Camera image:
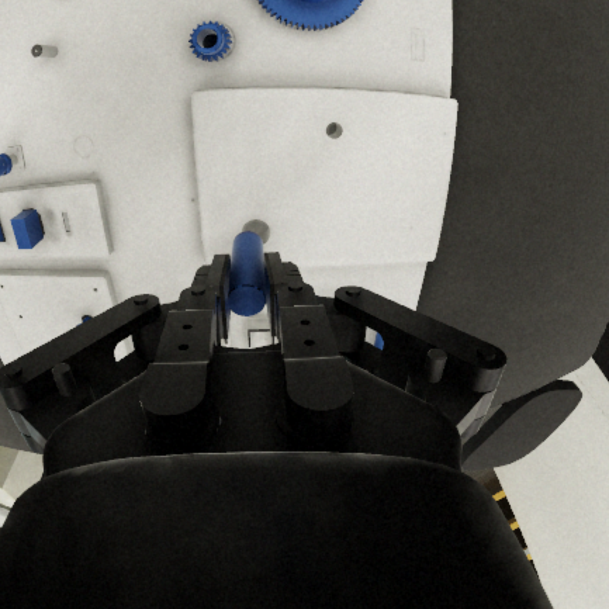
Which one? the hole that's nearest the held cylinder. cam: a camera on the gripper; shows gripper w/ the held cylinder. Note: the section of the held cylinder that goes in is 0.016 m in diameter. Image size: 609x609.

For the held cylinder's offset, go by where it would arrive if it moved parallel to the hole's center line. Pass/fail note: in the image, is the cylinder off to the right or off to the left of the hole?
Off to the left
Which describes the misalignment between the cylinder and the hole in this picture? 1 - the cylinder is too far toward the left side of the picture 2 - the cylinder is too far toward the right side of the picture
1
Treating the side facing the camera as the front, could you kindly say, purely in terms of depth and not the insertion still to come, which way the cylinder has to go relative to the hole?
Toward the back
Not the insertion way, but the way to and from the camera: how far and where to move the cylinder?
2.9 mm farther from the camera
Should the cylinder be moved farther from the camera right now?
Yes
